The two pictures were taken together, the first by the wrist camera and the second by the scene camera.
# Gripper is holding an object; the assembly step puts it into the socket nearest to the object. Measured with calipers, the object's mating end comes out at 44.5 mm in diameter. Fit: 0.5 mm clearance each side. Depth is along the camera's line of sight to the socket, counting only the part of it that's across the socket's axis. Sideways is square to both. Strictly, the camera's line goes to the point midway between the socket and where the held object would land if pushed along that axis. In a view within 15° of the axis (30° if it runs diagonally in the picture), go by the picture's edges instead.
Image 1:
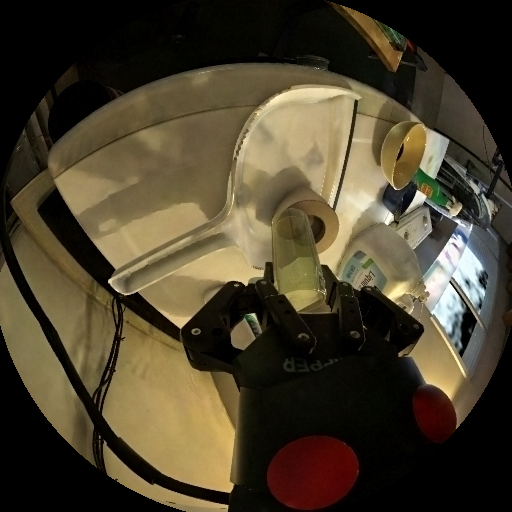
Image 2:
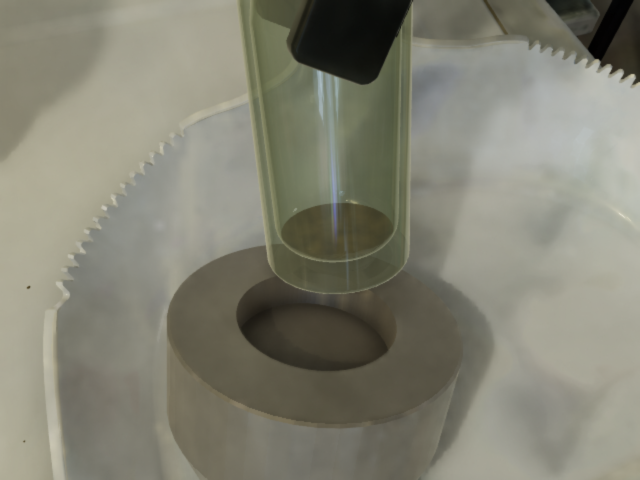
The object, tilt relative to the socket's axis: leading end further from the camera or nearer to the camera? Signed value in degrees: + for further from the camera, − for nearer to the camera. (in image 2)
3
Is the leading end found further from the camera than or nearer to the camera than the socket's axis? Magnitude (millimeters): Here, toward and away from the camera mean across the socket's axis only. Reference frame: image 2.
27.4 mm further
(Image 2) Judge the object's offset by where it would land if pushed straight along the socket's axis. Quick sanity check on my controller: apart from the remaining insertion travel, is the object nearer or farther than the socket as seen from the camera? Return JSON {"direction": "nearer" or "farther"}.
{"direction": "farther"}
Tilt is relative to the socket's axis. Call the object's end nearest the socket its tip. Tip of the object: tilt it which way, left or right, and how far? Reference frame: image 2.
10° to the left
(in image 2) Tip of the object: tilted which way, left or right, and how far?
10° to the right
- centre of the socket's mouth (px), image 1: (308, 231)
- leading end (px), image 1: (290, 223)
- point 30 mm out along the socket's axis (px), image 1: (313, 245)
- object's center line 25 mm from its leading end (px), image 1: (292, 237)
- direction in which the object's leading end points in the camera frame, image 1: [0.04, -0.74, 0.67]
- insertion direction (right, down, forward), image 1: [0.03, -0.61, 0.79]
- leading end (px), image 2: (338, 255)
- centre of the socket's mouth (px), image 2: (317, 316)
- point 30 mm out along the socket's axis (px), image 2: (329, 224)
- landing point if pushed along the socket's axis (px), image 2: (336, 268)
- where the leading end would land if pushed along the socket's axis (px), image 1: (289, 221)
